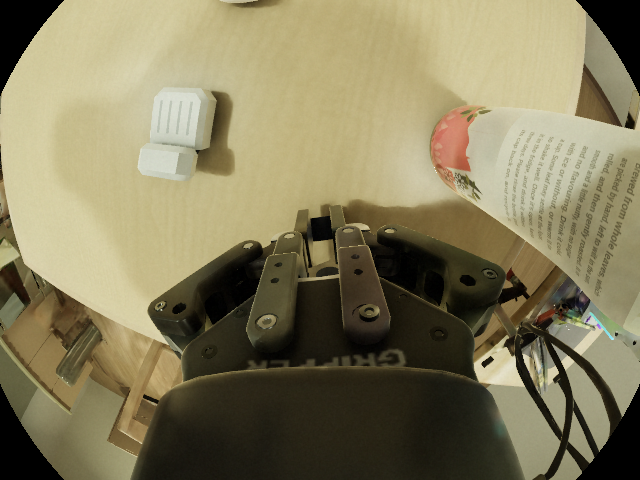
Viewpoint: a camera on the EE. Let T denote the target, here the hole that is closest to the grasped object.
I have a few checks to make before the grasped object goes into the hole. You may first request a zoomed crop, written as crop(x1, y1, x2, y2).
crop(290, 210, 390, 310)
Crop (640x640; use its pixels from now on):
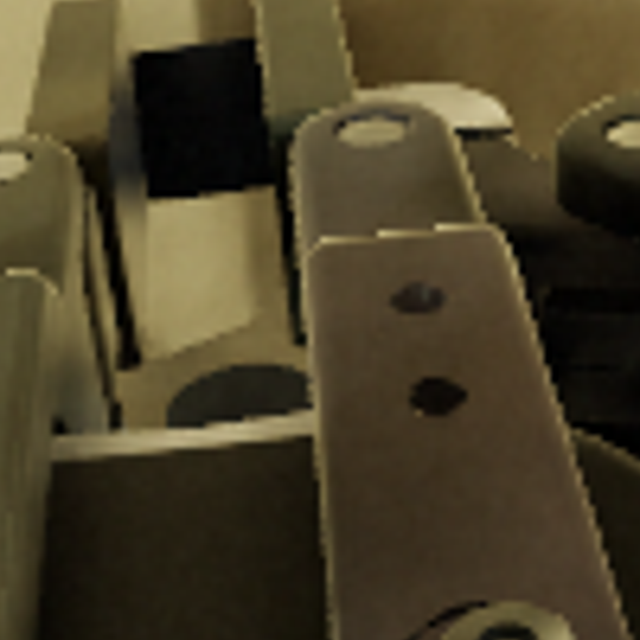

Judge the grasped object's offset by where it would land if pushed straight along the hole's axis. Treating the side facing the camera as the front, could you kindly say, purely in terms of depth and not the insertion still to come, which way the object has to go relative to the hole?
Toward the front

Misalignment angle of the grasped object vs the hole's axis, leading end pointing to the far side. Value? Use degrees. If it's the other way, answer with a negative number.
-25

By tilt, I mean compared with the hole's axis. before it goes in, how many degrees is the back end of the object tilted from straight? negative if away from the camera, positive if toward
-25°

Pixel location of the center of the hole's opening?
[245, 409]

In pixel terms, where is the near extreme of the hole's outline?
[252, 457]

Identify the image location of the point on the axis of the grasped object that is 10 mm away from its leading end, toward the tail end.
[205, 92]

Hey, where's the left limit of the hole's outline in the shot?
[166, 420]

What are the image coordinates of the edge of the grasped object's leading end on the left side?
[141, 201]

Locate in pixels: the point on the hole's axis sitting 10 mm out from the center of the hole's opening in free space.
[234, 329]

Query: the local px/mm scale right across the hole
9.6

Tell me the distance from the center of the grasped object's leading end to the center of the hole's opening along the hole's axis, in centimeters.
2.20

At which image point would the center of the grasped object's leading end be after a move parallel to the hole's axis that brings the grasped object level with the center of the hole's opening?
[243, 369]
